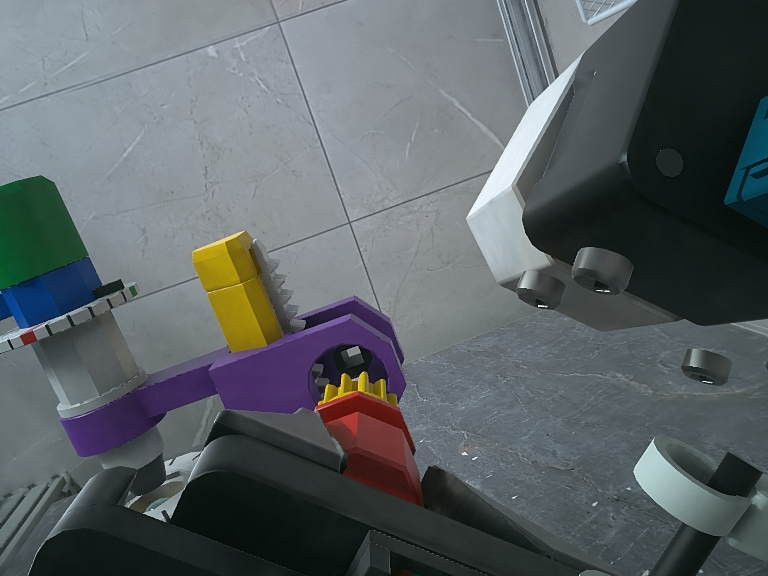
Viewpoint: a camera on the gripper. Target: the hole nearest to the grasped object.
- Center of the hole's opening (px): (352, 357)
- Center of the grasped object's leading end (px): (359, 382)
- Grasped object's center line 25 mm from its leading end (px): (358, 411)
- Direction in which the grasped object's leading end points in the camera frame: [-0.02, -0.24, 0.97]
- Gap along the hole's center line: 22 mm
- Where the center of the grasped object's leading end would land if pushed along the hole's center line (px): (361, 362)
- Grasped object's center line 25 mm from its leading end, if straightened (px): (356, 410)
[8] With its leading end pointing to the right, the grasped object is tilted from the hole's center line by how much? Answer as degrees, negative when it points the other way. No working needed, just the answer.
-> -1
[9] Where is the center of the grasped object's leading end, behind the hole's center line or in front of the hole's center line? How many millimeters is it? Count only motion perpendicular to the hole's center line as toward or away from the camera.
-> Behind, 2 mm
